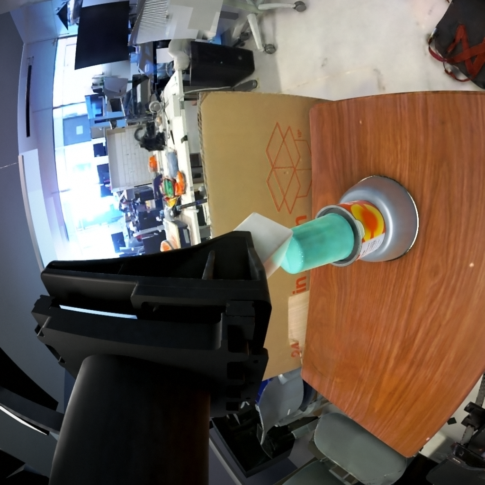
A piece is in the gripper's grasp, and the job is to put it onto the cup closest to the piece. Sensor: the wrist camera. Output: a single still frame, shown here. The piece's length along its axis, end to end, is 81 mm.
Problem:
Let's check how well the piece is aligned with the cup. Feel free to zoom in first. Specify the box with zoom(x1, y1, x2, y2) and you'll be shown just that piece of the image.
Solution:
zoom(220, 150, 350, 280)
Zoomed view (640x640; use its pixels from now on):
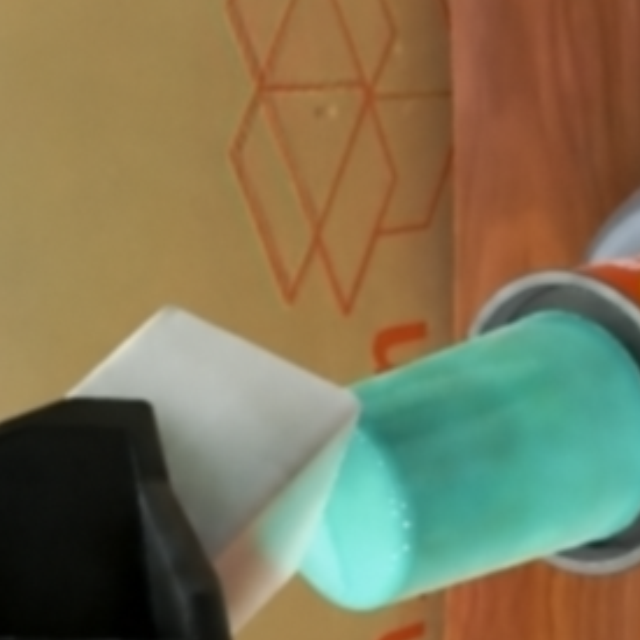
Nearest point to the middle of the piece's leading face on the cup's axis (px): x=234, y=540
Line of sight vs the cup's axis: 52 degrees
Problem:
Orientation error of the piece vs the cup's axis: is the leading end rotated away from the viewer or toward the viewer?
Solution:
Away
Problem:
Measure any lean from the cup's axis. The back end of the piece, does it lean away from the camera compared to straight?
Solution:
No
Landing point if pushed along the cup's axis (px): x=336, y=410
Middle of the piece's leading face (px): x=236, y=438
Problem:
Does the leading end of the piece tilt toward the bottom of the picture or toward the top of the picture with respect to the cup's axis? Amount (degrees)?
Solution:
Up, 18 degrees
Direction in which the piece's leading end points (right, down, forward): [0.52, -0.44, 0.73]
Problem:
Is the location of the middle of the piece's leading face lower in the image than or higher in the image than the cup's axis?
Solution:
Higher
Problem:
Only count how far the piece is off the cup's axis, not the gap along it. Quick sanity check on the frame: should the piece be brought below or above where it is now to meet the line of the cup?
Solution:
Below
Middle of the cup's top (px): x=332, y=508
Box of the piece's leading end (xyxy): [123, 299, 366, 569]
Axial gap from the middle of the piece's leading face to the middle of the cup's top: 21.5 mm
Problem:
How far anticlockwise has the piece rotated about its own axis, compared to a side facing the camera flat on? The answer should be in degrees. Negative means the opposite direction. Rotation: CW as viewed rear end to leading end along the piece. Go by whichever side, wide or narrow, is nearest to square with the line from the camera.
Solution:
23
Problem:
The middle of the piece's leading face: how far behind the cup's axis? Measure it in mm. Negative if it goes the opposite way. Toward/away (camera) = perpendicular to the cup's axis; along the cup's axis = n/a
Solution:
-9.0
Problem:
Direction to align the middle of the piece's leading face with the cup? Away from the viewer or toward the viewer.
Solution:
Away
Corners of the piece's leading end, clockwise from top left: x=166, y=299, x=366, y=397, x=301, y=569, x=123, y=473
